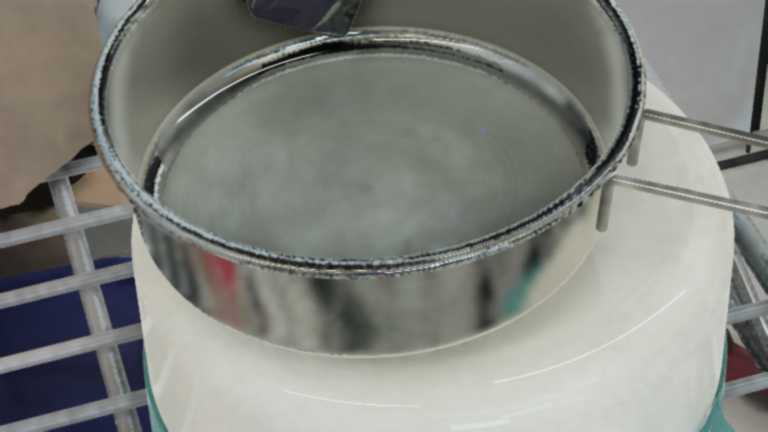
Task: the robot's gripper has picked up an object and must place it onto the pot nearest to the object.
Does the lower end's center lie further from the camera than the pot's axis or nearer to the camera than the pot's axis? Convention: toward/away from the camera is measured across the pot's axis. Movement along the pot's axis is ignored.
nearer

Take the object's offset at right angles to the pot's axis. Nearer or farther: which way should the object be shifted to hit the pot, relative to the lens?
Farther

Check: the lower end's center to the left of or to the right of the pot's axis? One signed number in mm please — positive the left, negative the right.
+10
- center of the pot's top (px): [424, 184]
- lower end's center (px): [373, 192]
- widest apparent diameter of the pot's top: 538 px
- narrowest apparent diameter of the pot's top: 370 px
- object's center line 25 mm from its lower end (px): [366, 90]
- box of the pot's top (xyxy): [157, 17, 695, 386]
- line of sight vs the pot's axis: 47°
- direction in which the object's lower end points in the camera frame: [0.04, 0.72, 0.69]
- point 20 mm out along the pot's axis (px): [421, 106]
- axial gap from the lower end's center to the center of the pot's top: 12 mm
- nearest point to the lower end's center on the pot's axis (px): [422, 140]
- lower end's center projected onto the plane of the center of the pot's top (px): [376, 236]
